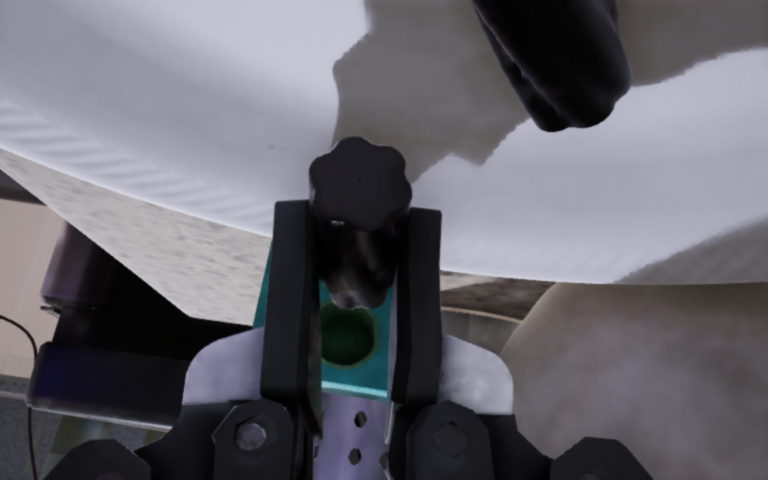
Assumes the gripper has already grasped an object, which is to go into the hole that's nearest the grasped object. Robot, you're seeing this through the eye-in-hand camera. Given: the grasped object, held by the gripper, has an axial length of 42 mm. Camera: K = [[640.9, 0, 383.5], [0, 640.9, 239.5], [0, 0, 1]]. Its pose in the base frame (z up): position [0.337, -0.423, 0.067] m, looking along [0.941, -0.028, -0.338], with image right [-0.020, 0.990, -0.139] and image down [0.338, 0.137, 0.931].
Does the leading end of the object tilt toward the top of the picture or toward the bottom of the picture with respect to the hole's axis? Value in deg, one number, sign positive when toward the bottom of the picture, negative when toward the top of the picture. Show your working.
Leading end at x=357, y=276
30 mm back along its center line: x=355, y=214
If it were straight, that would be at x=353, y=225
The difference has a component of 10.9 px toward the top of the picture
At about 5.63 px/mm, that's 10.9 / 5.63 = 1.9 mm
Its back end leans asin(1.9 / 30) = 4° that way, so its leading end points toward the bottom of the picture
Answer: 4
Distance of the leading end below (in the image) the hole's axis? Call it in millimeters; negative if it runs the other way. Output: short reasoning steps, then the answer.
Leading end at x=357, y=276, hole at x=343, y=332
Gap along the axis ≈ 37.9 mm
Pushed straight in, it lands at x=359, y=317
Its miss has a component of 15.1 px toward the top of the picture
Scale that way ≈ 3.74 px/mm
Offset = 15.1 / 3.74 = 4.0 mm
Answer: -4.0
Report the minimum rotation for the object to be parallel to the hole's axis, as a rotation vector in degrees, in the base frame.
[0, 4, 0]
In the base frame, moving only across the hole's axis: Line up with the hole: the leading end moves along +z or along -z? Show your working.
Move right ≈ -4.3 mm, along [0.00, 0.99, -0.14]
Move toward the bottom of the picture ≈ 4.0 mm, along [0.00, 0.14, 0.99]
z: -4.3 × -0.14 + 4.0 × 0.99 = 4.6 mm
Answer: +z
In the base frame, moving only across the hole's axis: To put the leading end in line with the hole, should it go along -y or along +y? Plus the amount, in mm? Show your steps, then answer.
Move right ≈ -4.3 mm, along [0.00, 0.99, -0.14]
Move toward the bottom of the picture ≈ 4.0 mm, along [0.00, 0.14, 0.99]
y: -4.3 × 0.99 + 4.0 × 0.14 = -3.7 mm
Answer: -y, 3.7 mm
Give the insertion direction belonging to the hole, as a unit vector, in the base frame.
[1.00, 0.00, 0.00]
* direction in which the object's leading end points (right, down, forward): [-0.03, 0.40, 0.92]
